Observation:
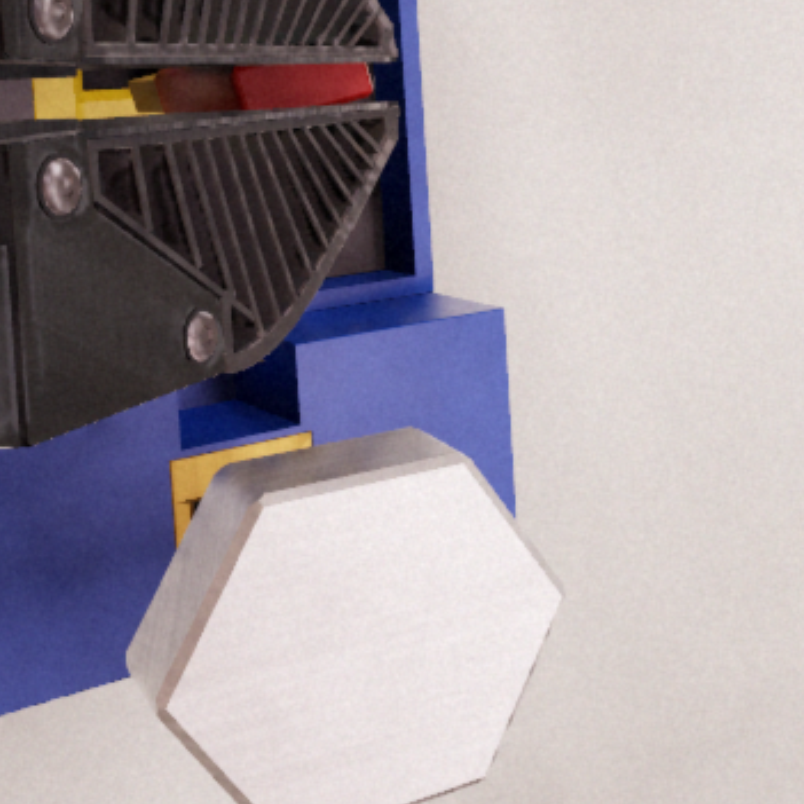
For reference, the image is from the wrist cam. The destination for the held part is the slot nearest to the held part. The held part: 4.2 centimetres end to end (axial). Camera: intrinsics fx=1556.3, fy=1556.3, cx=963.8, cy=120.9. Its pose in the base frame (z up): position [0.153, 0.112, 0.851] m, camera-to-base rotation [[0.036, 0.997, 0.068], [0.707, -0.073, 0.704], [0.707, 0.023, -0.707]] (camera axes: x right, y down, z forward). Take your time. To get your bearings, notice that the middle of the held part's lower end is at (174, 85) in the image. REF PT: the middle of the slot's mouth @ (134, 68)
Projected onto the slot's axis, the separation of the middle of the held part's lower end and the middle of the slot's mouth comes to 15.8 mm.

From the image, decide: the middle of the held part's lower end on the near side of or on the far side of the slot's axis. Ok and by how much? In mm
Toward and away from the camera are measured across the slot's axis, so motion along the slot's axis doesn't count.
Far side, 0.2 mm

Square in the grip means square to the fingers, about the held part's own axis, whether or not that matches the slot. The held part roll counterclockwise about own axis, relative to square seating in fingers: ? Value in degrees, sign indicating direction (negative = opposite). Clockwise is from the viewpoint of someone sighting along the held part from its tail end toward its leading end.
+13

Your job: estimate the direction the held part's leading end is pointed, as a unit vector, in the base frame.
[0.02, -0.02, -1.00]

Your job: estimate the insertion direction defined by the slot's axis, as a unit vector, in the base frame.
[0.00, 0.00, -1.00]

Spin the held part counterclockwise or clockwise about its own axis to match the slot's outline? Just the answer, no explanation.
Clockwise

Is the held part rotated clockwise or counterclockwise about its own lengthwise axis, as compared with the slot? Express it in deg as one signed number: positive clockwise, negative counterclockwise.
-12

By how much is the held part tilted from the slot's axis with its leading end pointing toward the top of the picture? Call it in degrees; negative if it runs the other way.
-1

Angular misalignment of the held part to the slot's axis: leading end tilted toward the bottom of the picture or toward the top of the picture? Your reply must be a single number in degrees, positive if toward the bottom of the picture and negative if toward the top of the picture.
+1
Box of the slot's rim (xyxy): [75, 39, 190, 98]
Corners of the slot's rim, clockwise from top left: (75, 43), (186, 39), (190, 92), (79, 98)
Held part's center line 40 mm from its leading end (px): (299, 82)
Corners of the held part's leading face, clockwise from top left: (126, 81), (212, 59), (221, 90), (136, 113)
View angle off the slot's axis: 17°
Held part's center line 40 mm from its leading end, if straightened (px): (293, 88)
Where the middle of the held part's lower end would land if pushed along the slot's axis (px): (136, 85)
